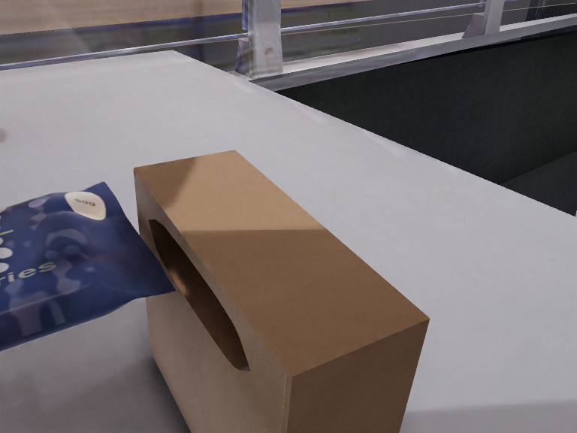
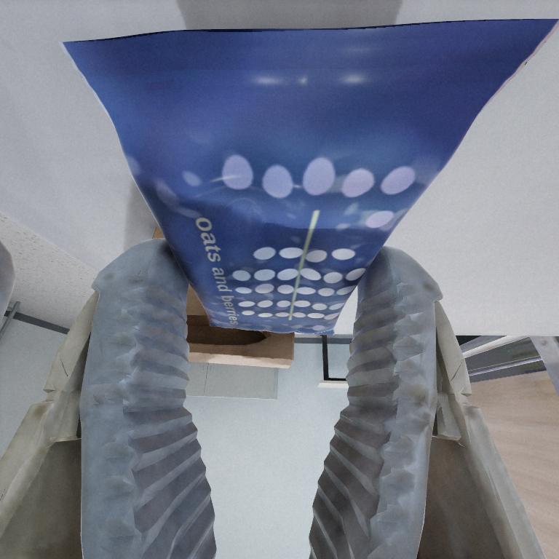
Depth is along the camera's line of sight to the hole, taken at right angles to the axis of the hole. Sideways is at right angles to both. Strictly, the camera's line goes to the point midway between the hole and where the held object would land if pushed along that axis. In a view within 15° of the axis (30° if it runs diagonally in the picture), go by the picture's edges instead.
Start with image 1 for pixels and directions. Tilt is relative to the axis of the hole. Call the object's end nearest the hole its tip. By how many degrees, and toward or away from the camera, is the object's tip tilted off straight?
2 degrees, toward the camera.
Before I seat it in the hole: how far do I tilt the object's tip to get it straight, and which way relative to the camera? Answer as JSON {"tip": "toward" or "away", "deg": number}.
{"tip": "away", "deg": 2}
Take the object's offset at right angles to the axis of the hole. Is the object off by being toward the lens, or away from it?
Away from the lens, 28.2 mm.
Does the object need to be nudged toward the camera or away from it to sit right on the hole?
Toward it
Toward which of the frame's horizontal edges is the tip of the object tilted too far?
Toward the top edge
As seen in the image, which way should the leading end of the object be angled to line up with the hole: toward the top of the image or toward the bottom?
bottom
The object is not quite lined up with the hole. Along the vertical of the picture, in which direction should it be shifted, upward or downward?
Downward
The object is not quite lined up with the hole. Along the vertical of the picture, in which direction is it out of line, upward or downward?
Upward
